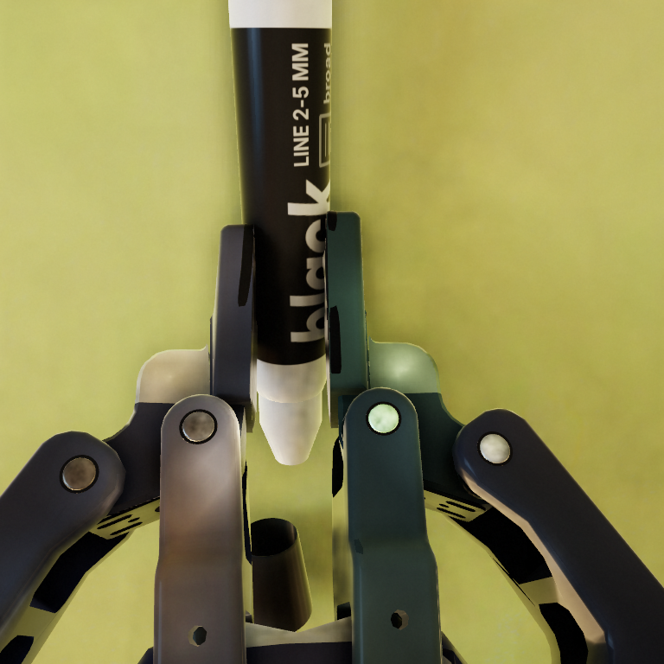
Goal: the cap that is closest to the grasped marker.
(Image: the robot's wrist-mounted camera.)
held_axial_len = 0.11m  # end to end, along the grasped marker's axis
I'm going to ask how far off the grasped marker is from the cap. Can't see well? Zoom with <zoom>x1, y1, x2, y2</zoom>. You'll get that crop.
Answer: <zoom>160, 270, 510, 620</zoom>
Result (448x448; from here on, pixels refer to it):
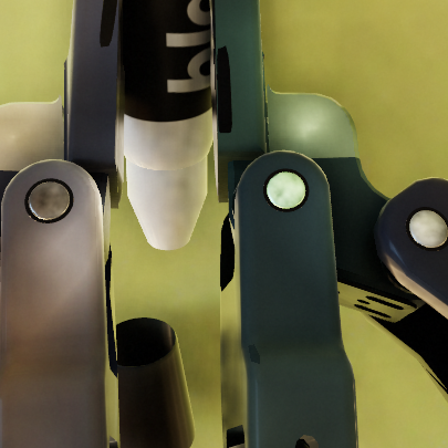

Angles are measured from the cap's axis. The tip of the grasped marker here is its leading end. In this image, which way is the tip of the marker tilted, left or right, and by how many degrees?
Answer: Left, 3 degrees

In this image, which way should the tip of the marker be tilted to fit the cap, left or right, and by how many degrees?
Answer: Right, 3 degrees

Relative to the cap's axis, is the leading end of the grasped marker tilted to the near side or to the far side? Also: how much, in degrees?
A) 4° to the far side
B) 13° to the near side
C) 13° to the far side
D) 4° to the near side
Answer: A

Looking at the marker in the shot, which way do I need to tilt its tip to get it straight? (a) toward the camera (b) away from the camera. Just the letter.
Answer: a
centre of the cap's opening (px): (138, 342)
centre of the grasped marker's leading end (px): (168, 237)
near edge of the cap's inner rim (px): (139, 367)
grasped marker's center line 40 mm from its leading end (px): (163, 37)
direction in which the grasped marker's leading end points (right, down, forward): [-0.01, 0.91, 0.41]
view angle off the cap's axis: 52°
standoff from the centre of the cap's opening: 22.9 mm
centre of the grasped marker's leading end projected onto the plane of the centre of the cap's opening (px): (178, 338)
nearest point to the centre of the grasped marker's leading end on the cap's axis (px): (126, 241)
